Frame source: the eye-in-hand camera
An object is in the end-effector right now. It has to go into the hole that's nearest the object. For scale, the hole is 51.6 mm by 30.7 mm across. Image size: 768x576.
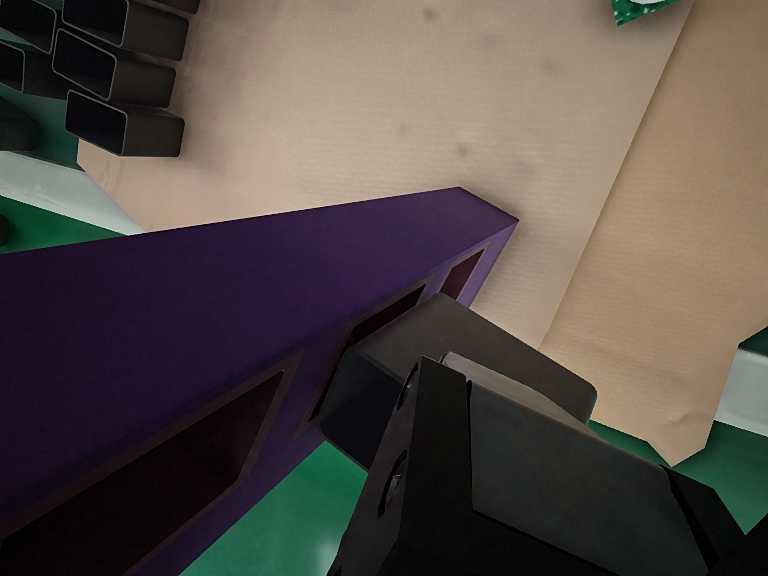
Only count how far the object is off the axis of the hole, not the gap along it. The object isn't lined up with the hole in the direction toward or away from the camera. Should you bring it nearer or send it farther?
Farther

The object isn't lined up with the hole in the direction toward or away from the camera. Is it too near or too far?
Too near

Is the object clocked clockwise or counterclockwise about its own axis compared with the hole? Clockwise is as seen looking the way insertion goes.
Counterclockwise

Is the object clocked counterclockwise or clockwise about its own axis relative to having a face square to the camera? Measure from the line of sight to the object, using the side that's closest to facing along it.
Counterclockwise

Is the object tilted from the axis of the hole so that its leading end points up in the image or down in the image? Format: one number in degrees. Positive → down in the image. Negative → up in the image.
-0.6

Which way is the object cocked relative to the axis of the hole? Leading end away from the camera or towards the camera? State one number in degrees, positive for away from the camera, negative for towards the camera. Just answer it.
+3.6

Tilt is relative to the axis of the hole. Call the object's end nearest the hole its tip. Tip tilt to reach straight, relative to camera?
3.6° toward the camera.

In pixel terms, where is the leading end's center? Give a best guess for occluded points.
[379, 351]

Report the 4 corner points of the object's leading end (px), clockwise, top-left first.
[346, 344], [434, 289], [402, 356], [312, 427]

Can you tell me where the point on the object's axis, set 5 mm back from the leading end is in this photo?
[394, 361]

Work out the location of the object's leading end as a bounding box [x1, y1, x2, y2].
[312, 289, 434, 427]

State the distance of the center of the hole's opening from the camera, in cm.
15.6 cm

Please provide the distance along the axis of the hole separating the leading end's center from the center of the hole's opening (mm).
3

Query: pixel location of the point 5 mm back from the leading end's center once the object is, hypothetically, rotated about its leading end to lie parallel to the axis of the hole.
[394, 361]

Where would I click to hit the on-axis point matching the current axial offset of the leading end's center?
[383, 351]

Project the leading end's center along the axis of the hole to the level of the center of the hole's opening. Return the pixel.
[369, 344]

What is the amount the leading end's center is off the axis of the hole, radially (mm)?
5
